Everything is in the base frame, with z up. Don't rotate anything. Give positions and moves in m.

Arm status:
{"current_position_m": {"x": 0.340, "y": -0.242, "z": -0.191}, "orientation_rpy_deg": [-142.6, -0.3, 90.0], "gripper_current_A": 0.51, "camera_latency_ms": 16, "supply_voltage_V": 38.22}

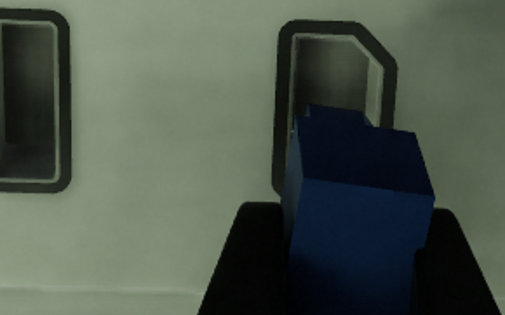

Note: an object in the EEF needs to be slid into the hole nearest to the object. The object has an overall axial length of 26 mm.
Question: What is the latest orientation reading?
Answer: [-142.6, -0.3, 90.0]
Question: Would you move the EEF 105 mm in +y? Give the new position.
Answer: {"x": 0.340, "y": -0.137, "z": -0.191}
